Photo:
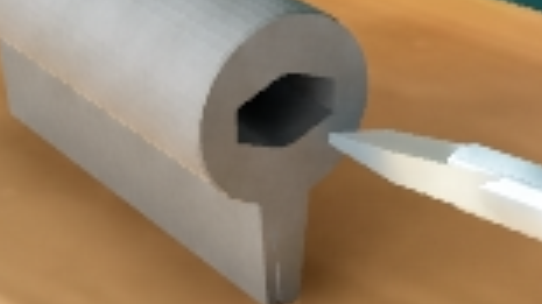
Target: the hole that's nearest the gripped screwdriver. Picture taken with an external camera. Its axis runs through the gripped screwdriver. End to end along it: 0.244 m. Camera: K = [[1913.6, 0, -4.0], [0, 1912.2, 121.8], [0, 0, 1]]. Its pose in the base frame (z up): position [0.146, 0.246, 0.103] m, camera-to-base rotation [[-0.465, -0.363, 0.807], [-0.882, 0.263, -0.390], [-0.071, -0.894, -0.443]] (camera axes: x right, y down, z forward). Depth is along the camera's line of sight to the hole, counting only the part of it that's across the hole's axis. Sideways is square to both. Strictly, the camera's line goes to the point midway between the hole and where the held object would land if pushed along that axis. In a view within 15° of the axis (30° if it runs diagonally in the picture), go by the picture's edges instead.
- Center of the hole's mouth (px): (285, 110)
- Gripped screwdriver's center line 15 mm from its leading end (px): (459, 173)
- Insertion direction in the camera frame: [-0.47, -0.36, 0.81]
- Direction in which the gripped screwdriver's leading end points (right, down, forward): [-0.44, -0.22, 0.87]
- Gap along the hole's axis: 0.3 mm
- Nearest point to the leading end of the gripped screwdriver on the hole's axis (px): (287, 111)
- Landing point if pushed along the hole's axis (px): (356, 135)

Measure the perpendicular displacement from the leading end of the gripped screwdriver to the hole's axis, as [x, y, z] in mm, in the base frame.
[0.0, 8.3, 5.1]

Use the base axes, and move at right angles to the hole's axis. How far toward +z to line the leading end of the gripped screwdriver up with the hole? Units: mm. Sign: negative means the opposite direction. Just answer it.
5.1

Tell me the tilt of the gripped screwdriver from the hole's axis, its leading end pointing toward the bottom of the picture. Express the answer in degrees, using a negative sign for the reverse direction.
7

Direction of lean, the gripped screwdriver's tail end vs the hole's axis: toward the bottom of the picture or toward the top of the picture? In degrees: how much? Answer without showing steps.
7 degrees up

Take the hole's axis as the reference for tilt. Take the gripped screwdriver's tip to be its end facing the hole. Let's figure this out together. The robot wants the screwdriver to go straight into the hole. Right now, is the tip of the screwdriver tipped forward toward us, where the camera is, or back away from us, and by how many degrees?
Back away from us, 6 degrees.

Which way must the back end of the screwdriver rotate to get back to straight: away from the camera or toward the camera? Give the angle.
Away from the camera, 6°

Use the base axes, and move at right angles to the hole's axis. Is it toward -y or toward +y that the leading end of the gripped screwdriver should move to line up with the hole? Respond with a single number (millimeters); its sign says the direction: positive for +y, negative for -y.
8.3

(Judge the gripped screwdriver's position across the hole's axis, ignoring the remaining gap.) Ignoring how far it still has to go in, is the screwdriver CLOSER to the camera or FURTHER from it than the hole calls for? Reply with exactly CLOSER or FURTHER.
FURTHER

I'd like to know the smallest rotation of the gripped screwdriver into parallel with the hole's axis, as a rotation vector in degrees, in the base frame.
[0, -9, 0]

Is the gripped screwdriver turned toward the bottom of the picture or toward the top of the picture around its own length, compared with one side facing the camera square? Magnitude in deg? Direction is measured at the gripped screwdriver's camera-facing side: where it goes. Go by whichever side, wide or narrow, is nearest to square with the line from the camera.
19 degrees down
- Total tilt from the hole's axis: 9 degrees
